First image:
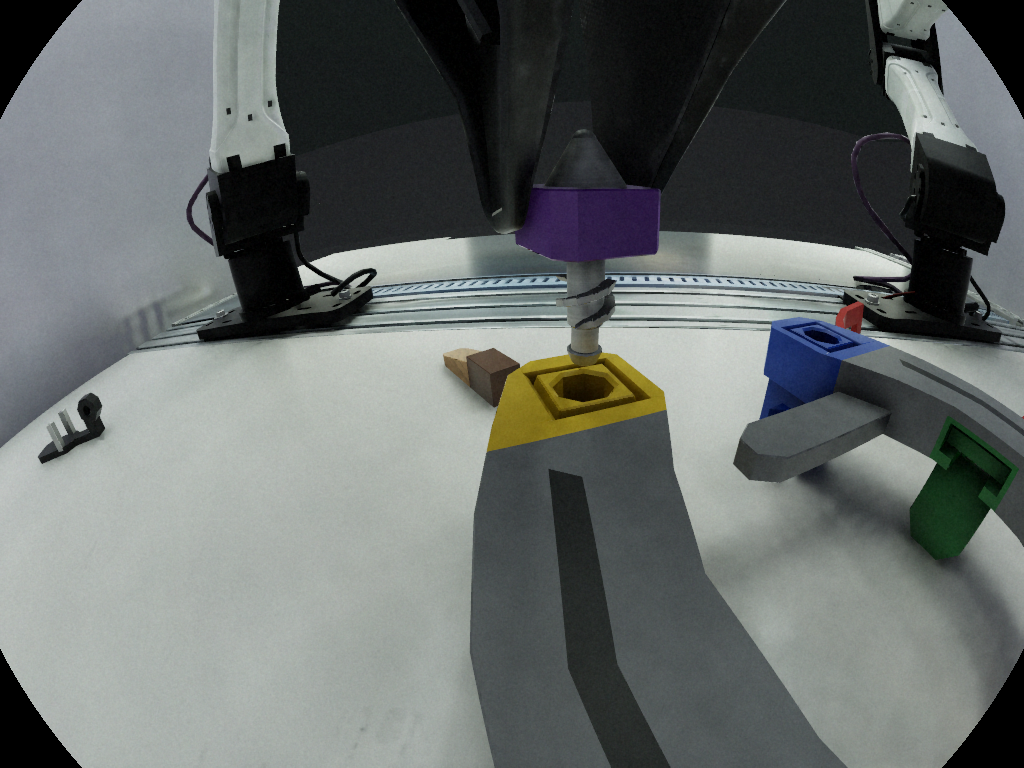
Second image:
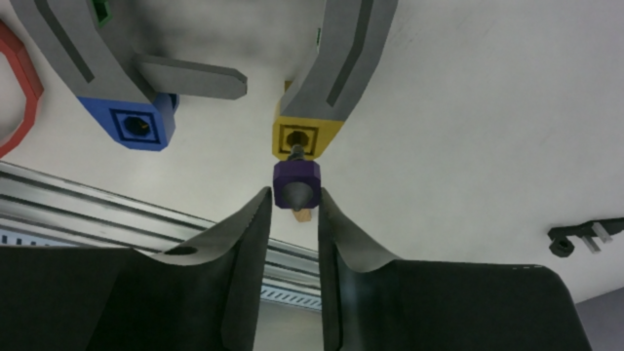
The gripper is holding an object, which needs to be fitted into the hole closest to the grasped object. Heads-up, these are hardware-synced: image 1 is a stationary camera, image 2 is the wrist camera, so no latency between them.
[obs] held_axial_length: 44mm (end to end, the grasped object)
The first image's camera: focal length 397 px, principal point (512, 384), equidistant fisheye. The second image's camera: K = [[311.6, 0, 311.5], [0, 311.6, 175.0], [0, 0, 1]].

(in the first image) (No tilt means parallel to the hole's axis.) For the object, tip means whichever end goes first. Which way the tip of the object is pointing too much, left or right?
It points too much to the left.
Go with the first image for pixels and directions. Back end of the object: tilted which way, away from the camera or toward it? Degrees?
Toward the camera, 3°
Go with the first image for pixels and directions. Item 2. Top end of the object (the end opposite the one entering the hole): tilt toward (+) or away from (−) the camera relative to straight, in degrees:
3°
